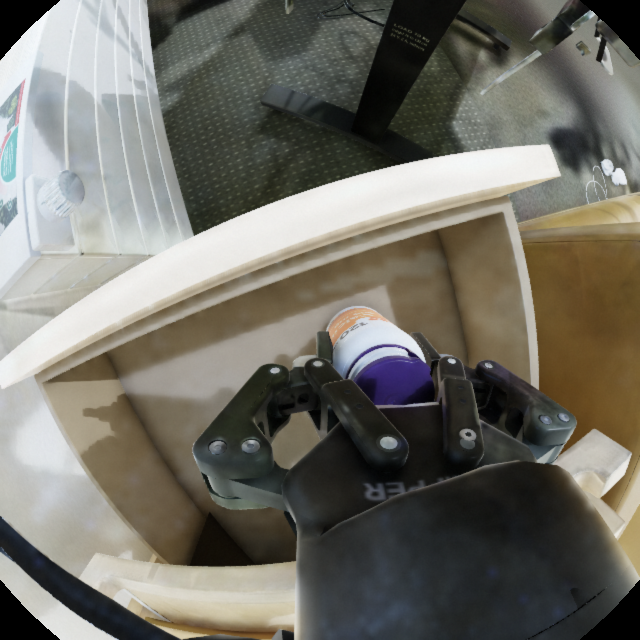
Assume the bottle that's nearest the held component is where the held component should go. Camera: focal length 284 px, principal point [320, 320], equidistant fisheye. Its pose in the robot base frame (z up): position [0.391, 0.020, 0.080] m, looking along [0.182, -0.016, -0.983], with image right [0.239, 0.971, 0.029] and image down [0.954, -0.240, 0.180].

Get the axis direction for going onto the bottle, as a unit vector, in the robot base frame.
[0.00, 0.00, -1.00]
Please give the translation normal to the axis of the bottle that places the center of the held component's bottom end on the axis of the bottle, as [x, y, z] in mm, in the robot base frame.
[-0.5, 0.2, 0.0]
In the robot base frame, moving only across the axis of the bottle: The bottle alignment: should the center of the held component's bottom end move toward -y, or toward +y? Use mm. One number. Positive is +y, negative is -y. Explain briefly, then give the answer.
Move to the right ≈ 0.1 mm, along [0.24, 0.97, 0.00]
Move toward the bottom of the picture ≈ -0.5 mm, along [0.97, -0.24, 0.00]
y: 0.1 × 0.97 + -0.5 × -0.24 = 0.2 mm
Final answer: 0.2
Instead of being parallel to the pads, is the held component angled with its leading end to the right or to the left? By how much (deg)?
2 degrees left
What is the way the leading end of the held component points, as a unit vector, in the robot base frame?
[0.00, -0.01, -1.00]
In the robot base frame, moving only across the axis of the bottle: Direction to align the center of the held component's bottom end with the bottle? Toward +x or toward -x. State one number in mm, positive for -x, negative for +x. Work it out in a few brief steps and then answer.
Move to the right ≈ 0.1 mm, along [0.24, 0.97, 0.00]
Move toward the bottom of the picture ≈ -0.5 mm, along [0.97, -0.24, 0.00]
x: 0.1 × 0.24 + -0.5 × 0.97 = -0.5 mm
Final answer: 0.5
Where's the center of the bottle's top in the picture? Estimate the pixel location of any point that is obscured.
[390, 392]
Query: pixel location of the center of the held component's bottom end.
[391, 396]
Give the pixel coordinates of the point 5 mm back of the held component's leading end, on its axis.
[394, 401]
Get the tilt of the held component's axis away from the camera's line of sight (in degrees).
31
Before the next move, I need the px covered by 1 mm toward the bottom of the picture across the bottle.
2.0
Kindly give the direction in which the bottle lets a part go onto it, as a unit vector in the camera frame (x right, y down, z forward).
[-0.03, -0.18, 0.98]
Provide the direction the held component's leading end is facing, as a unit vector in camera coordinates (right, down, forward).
[-0.04, -0.17, 0.98]
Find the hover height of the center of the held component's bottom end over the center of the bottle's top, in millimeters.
2.7
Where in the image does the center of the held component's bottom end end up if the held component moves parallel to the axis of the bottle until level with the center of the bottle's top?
[390, 394]
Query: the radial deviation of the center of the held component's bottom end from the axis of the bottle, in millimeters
0.5
